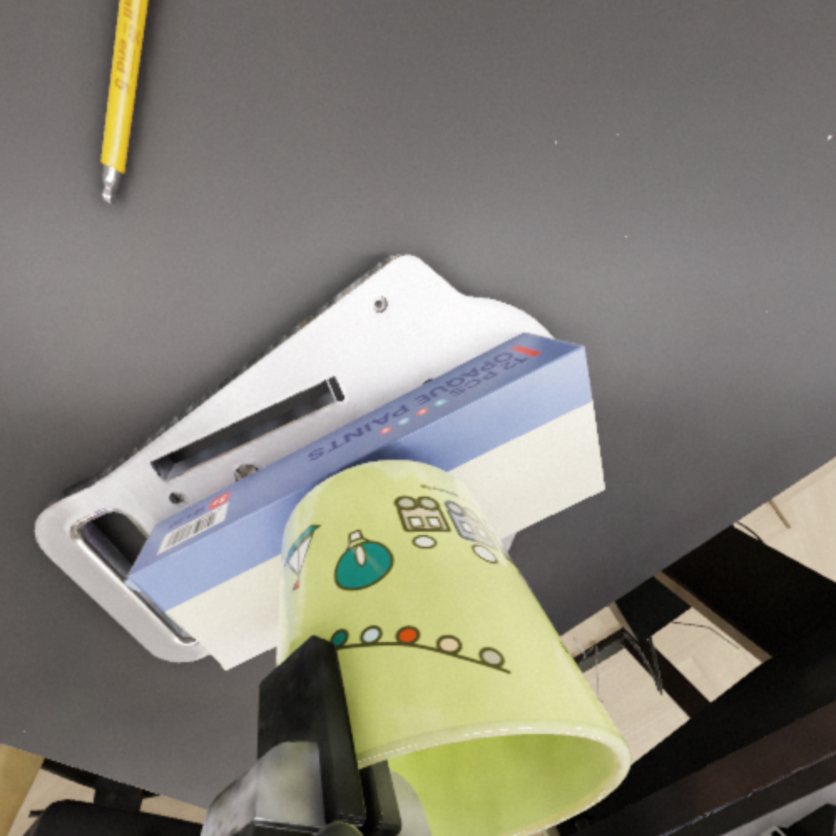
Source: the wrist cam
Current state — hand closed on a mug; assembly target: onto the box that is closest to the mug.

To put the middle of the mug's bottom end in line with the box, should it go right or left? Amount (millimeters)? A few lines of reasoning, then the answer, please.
Leading end at [382, 543], box at [376, 532]
Gap along the axis ≈ 9.1 mm
Pushed straight on, it lands at [377, 531]
Its miss has a component of 1.2 px right
Scale that way ≈ 2.25 px/mm
Offset = 1.2 / 2.25 = 0.5 mm
=> left, 0.5 mm
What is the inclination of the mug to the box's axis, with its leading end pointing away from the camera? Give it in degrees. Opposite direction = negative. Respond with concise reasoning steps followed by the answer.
If it were straight, the mug would be seen about 37° from end-on
It's seen about 44° from end-on
Its back end leans 44 - 37 = 7° away from the camera, so its leading end points toward the camera
=> -7
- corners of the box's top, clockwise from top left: [121, 578], [585, 340], [607, 490], [223, 672]
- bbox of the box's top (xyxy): [121, 340, 607, 672]
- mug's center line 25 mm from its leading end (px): [393, 588]
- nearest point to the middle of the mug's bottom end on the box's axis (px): [381, 543]
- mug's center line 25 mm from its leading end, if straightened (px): [396, 581]
